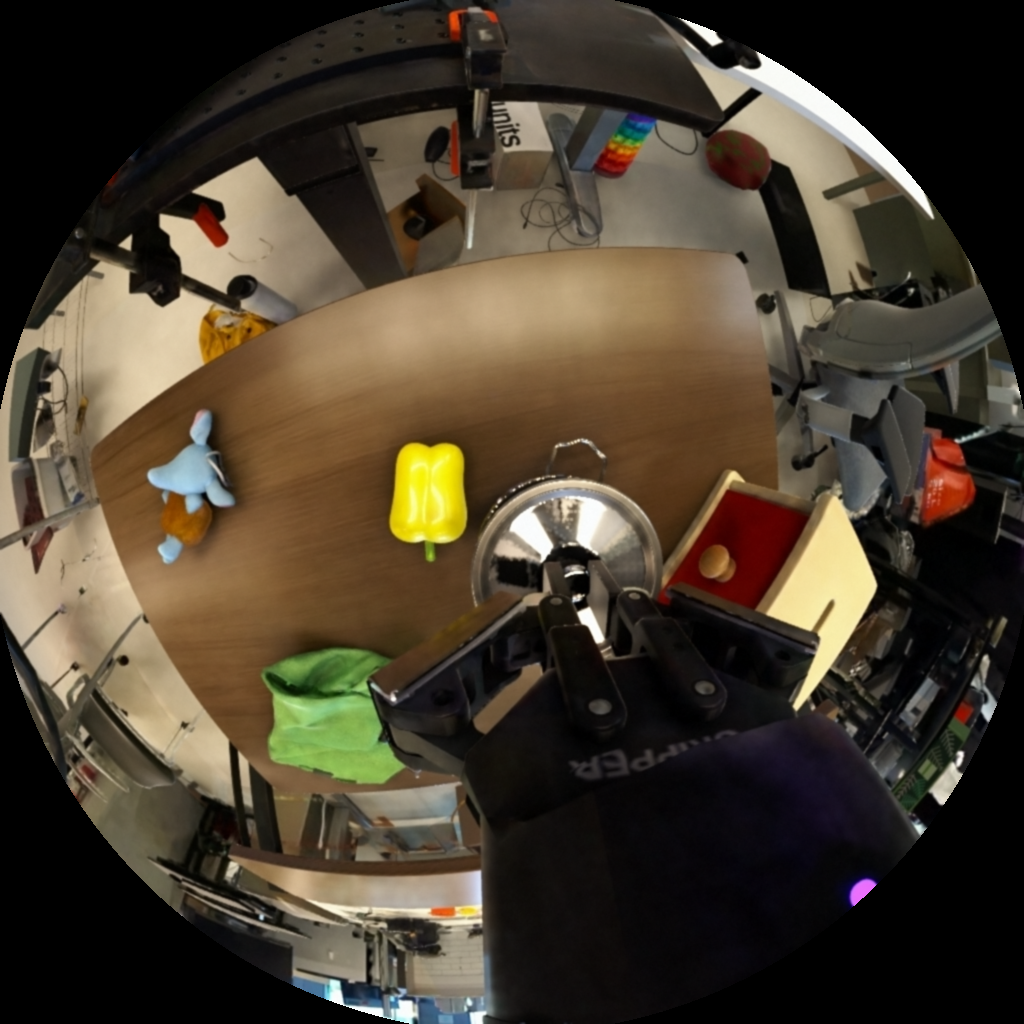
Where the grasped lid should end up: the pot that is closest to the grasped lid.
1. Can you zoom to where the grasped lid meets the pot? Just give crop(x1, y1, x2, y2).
crop(280, 340, 640, 700)
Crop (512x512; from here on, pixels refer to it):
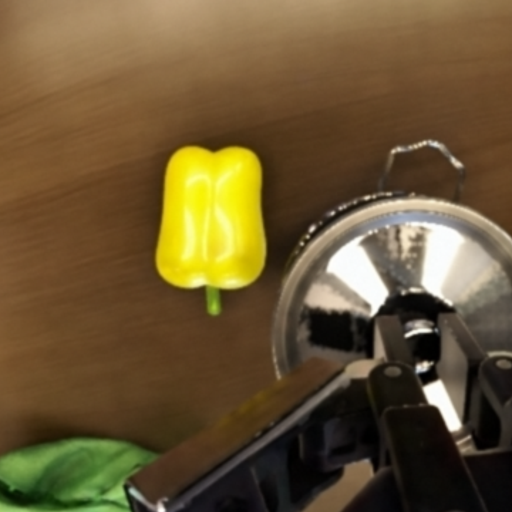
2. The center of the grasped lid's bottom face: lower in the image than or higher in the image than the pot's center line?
higher
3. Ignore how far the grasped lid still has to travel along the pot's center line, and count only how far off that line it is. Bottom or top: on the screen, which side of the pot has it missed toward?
top
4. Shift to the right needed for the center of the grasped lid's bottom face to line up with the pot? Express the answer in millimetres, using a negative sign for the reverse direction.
4.8
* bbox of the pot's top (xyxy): [277, 191, 497, 404]
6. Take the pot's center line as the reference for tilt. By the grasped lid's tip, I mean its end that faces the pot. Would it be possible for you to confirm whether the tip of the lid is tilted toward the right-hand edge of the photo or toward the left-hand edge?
It is tilted toward the right-hand edge.
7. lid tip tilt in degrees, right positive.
7
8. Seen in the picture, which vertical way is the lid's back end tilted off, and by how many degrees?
Up, 11°
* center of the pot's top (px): [393, 306]
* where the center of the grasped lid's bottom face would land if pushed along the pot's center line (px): [382, 294]
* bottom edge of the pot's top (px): [387, 403]
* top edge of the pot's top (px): [397, 191]
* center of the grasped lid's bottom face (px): [412, 337]
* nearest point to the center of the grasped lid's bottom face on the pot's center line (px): [424, 351]
